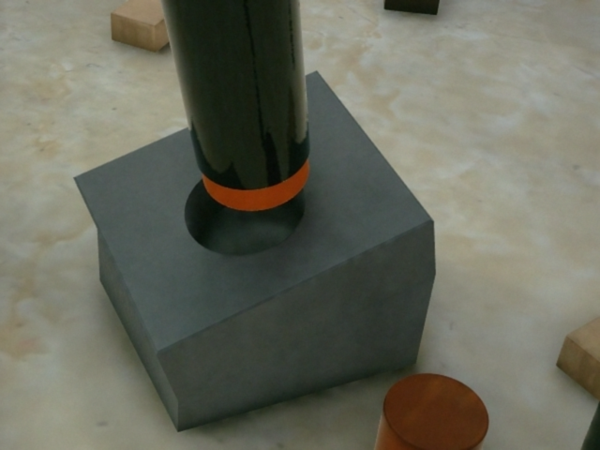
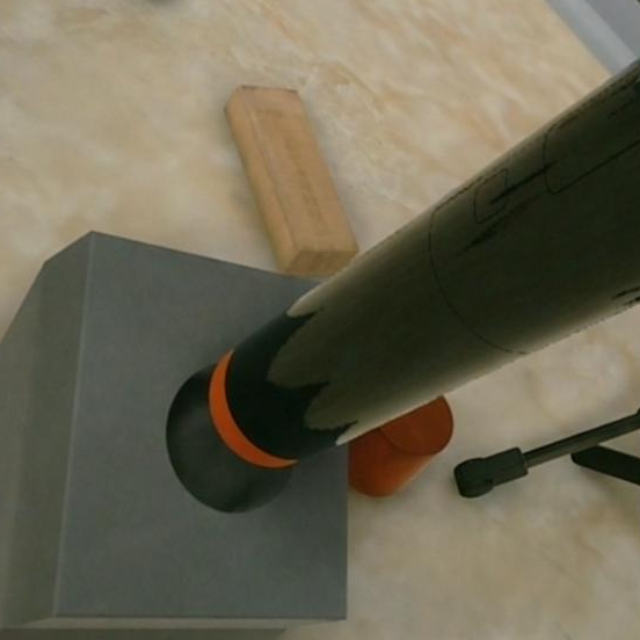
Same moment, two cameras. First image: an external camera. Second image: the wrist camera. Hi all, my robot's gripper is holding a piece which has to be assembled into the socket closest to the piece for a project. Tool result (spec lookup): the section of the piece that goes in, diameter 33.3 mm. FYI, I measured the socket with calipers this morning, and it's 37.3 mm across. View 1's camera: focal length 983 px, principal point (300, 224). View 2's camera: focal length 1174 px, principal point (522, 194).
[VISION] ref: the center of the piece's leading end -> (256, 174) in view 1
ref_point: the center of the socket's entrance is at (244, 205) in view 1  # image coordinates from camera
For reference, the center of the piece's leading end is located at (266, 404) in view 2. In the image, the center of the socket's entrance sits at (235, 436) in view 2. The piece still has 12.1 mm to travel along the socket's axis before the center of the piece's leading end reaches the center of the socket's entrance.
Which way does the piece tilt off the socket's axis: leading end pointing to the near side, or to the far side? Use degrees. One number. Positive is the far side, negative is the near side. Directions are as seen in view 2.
1
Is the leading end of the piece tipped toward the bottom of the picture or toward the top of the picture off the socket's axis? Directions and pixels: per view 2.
Down
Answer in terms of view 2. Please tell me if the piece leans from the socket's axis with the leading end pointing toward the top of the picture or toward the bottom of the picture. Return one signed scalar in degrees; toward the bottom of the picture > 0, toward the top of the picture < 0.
6
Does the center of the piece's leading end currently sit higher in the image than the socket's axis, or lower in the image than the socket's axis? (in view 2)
Higher
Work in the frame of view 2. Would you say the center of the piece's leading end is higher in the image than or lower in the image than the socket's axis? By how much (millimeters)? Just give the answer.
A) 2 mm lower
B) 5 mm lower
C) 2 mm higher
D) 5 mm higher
D
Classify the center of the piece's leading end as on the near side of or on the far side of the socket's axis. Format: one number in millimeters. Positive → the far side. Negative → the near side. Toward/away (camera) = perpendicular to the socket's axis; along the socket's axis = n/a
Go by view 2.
3
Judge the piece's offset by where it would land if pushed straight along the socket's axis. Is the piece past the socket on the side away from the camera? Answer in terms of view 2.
Yes
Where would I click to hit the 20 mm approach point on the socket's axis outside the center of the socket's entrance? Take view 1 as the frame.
(232, 162)
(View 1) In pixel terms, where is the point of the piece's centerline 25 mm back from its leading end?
(246, 109)
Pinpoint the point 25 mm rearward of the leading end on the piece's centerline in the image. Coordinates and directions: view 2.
(320, 372)
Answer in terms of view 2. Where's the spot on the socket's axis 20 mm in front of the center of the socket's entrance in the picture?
(279, 420)
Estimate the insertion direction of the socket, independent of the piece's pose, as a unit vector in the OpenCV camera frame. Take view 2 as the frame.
[-0.69, 0.32, 0.65]
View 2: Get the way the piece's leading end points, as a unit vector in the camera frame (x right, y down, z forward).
[-0.64, 0.41, 0.65]
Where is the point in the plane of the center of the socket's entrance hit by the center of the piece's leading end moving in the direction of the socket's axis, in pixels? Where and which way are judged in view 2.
(239, 414)
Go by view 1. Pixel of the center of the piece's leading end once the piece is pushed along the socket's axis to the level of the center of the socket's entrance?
(262, 200)
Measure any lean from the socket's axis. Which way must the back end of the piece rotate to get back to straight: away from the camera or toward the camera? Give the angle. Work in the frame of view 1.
Toward the camera, 4°
